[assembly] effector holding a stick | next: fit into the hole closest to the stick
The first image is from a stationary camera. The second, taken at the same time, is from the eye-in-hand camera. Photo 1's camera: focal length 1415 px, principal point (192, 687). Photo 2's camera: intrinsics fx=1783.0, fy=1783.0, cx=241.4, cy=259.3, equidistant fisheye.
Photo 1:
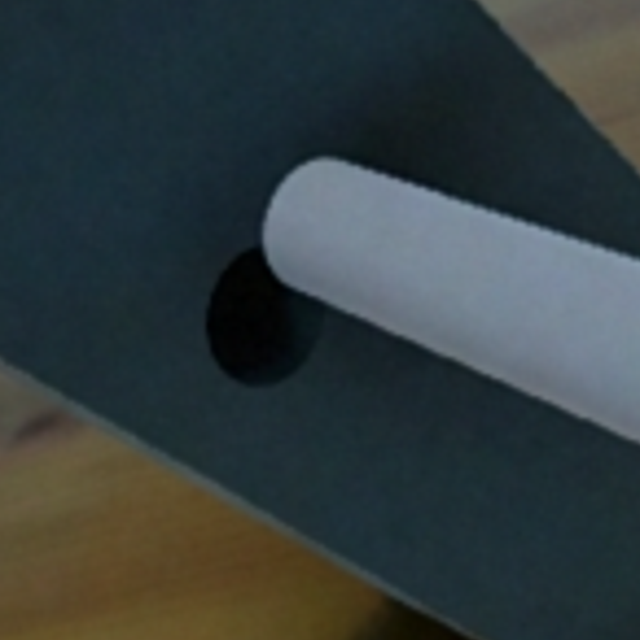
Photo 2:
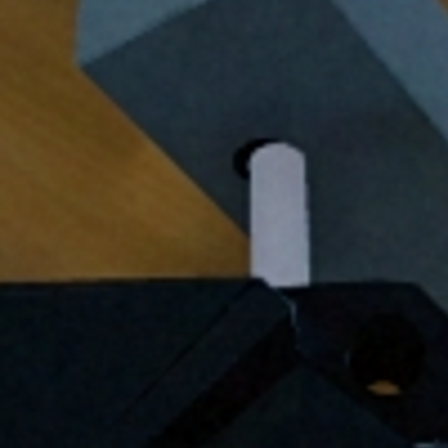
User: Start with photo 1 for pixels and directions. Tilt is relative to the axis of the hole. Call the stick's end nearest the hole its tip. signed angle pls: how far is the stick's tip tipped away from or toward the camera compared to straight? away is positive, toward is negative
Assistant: -4°

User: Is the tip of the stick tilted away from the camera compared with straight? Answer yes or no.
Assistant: no

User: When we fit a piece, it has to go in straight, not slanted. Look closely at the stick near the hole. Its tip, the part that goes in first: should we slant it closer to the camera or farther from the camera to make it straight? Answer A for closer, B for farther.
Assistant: B

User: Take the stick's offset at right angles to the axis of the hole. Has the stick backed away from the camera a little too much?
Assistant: No

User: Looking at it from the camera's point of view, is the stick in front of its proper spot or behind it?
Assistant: front

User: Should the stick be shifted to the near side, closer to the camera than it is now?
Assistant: No

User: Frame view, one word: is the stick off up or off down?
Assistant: up

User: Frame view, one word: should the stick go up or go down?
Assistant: down

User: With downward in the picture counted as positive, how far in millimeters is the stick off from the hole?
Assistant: -5.8 mm

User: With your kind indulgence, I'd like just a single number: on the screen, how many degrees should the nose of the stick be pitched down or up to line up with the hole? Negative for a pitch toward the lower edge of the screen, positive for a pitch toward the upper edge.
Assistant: -5°

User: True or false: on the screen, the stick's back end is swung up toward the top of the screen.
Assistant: False

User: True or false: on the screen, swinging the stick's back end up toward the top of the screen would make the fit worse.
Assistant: False
